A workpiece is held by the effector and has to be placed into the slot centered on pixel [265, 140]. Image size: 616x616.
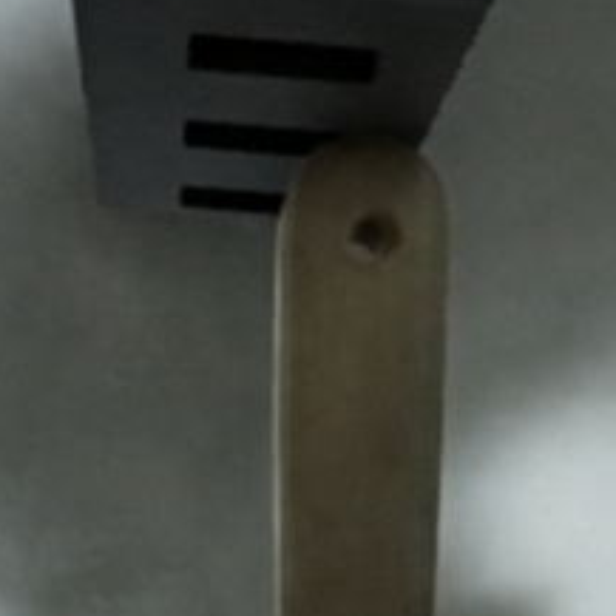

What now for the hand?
Swing the workpiece's rear end 3° left, pivoting on its leading end. Move the workpiece 17.1 mm left and 1.0 mm away from the camera. Then slide it straight in.
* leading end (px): [363, 145]
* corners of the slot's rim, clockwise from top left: [183, 119], [354, 133], [344, 160], [181, 146]
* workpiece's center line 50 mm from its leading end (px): [358, 428]
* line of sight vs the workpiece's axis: 60°
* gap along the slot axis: 1.1 mm
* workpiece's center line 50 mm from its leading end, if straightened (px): [341, 430]
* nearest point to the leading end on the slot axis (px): [265, 146]
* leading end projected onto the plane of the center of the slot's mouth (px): [364, 139]
